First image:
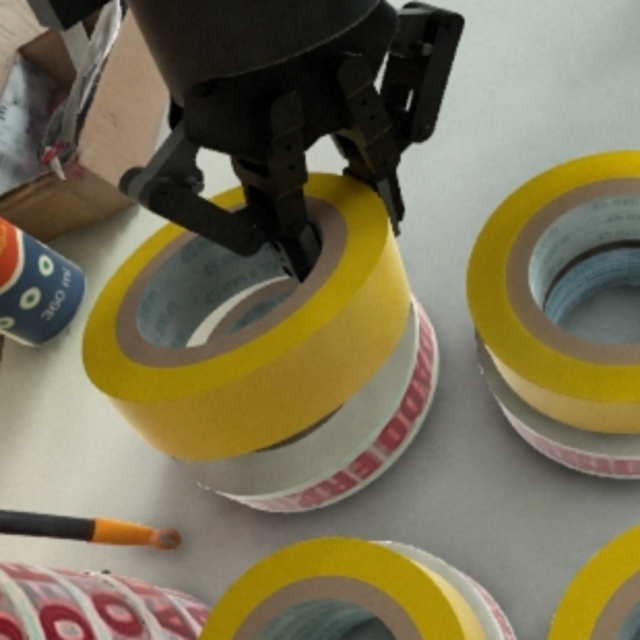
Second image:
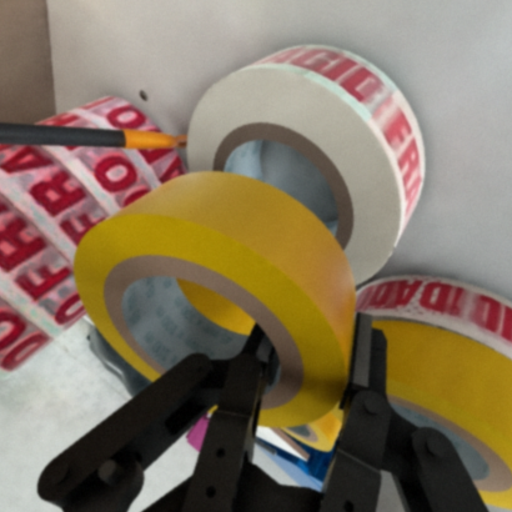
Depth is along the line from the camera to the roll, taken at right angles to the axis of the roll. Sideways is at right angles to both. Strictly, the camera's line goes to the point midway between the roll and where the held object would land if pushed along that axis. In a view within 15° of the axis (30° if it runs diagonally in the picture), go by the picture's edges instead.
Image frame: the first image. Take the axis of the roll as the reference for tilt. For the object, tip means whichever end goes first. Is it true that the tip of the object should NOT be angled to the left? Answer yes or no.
yes
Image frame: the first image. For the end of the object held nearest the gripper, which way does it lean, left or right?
right
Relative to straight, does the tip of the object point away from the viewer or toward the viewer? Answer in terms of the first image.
toward
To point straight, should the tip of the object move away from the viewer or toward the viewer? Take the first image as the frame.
away
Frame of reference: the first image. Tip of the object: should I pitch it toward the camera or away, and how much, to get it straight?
Away, 11°
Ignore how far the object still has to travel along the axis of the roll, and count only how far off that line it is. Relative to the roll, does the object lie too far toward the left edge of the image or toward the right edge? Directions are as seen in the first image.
It lies too far toward the right edge.
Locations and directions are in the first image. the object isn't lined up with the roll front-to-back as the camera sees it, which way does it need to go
back, away from the camera
